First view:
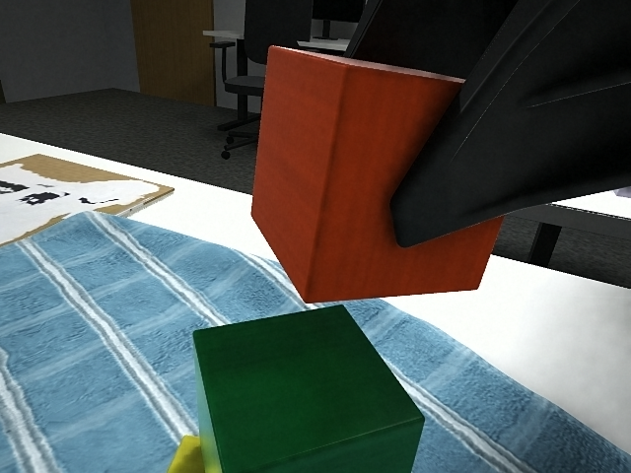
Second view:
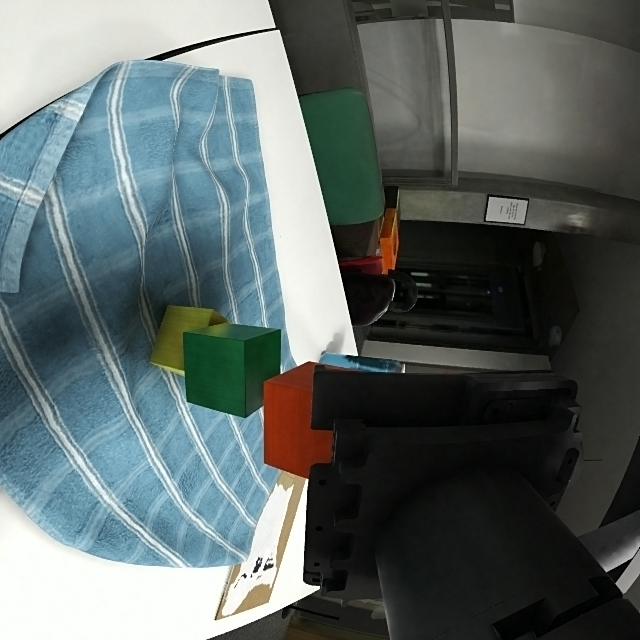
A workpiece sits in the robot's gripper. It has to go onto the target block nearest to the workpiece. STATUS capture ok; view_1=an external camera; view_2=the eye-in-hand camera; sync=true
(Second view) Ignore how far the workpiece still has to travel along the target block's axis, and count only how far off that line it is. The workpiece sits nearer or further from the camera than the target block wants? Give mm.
Nearer, 13.7 mm.
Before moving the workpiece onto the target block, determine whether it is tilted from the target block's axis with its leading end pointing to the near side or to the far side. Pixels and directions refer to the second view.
Far side
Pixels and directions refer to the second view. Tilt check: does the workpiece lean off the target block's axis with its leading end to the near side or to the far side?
Far side
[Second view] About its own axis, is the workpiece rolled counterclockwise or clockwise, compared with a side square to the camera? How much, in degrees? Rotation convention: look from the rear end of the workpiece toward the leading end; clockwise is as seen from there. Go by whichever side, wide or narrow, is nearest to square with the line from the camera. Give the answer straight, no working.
Counterclockwise, 27°
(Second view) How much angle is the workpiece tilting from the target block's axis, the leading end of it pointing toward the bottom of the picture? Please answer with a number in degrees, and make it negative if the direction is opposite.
-4
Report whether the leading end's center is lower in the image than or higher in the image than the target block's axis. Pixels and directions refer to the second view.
Lower
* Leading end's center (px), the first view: (354,250)
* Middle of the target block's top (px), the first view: (298,369)
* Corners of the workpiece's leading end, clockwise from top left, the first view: (249,216), (385,217), (479,291), (303,306)
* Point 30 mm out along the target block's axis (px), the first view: (305,276)
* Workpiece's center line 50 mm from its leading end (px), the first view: (394,68)
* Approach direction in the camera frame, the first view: [-0.07, 0.89, 0.46]
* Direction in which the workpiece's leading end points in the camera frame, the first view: [-0.16, 0.90, 0.40]
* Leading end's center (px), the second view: (286,409)
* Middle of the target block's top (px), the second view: (264,371)
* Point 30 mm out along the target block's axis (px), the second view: (306,377)
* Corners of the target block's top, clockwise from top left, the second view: (244,340), (281,328), (281,394), (246,419)
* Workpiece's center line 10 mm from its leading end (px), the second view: (301,413)
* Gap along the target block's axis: 26.0 mm
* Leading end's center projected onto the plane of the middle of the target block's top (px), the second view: (249,401)
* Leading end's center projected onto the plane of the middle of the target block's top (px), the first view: (345,322)
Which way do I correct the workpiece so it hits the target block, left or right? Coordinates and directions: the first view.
left
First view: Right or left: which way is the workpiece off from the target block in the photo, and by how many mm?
Right, 12.2 mm
